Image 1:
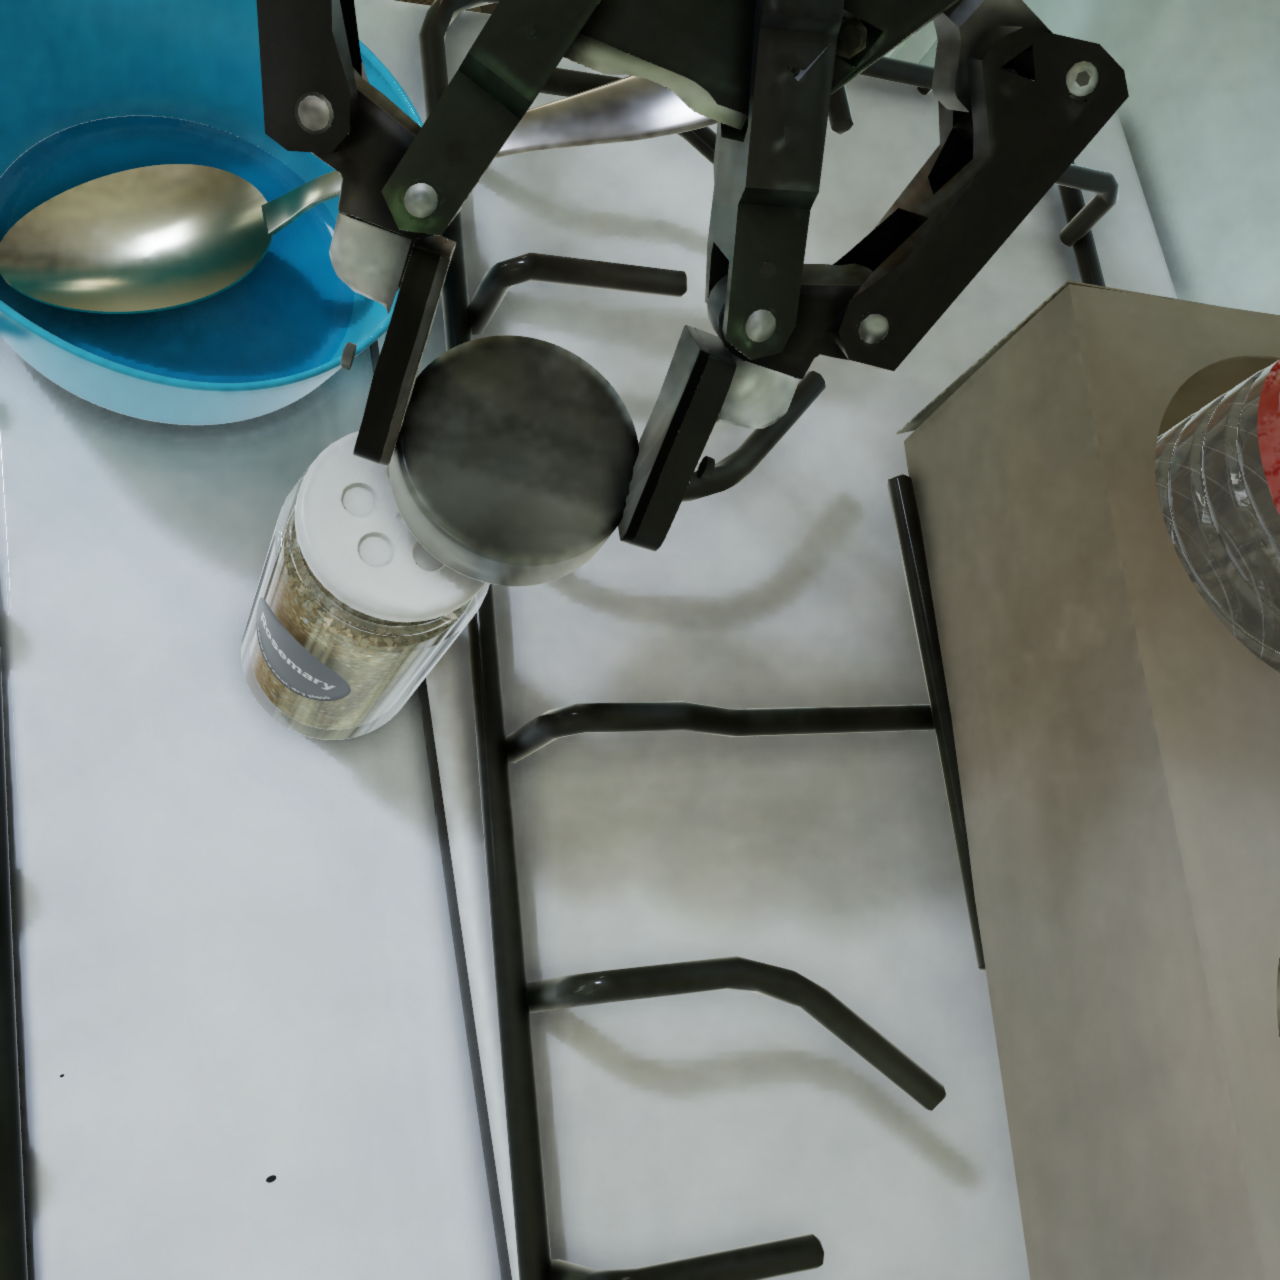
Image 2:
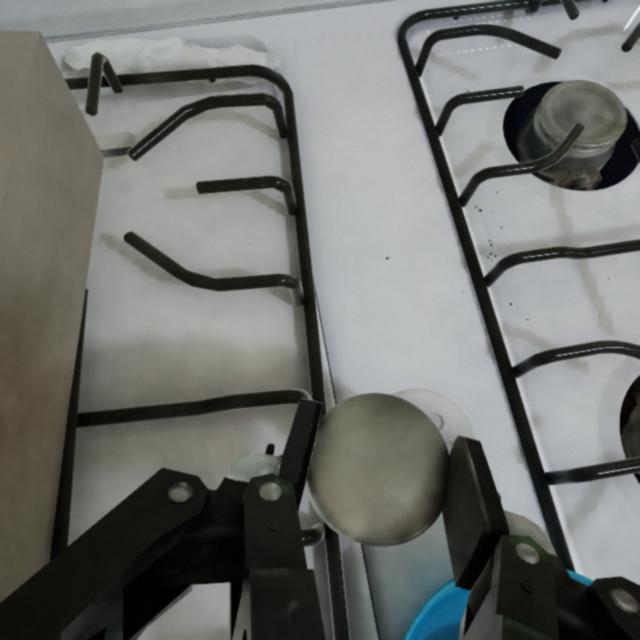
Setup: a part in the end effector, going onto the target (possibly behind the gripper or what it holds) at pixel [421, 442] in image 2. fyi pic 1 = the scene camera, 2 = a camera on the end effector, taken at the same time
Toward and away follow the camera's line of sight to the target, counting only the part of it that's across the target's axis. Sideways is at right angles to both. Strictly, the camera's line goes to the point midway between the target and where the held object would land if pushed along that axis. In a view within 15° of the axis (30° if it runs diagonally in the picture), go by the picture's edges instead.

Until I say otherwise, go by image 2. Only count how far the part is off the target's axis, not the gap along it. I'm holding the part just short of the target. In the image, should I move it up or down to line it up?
up

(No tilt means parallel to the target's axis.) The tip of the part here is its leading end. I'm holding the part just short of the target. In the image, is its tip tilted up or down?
Down

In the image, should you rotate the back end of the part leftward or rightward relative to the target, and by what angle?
Leftward, 5°

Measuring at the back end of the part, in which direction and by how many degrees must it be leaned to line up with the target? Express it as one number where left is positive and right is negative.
+5°

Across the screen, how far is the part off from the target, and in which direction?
18.5 mm to the left

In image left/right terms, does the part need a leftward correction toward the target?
No

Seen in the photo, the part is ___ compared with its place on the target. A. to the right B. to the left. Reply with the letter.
B
